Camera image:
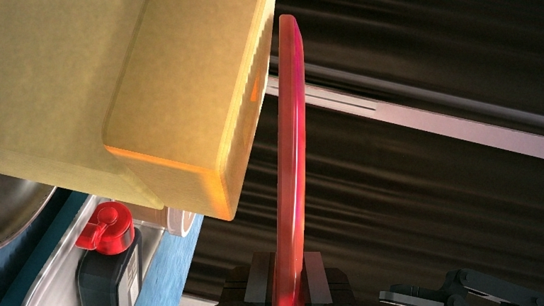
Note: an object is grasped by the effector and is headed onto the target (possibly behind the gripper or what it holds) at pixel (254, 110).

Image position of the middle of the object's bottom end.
(277, 165)

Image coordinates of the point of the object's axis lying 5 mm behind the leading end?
(292, 165)

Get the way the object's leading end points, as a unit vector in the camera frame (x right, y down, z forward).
[-1.00, -0.01, 0.01]

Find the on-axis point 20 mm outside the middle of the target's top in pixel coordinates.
(310, 121)

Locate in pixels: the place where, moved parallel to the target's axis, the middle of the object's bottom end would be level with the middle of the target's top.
(243, 157)

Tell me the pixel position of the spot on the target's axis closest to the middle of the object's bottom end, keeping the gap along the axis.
(287, 117)

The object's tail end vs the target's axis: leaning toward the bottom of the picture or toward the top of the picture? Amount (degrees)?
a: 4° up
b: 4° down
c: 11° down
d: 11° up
d

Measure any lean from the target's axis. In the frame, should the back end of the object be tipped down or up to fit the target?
down

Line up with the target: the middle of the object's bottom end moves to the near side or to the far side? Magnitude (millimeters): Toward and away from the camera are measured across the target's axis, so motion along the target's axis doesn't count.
Unclear from this view: probably between 1.0 mm to the far side and 20.0 mm to the far side. A closer look or another angle would help.
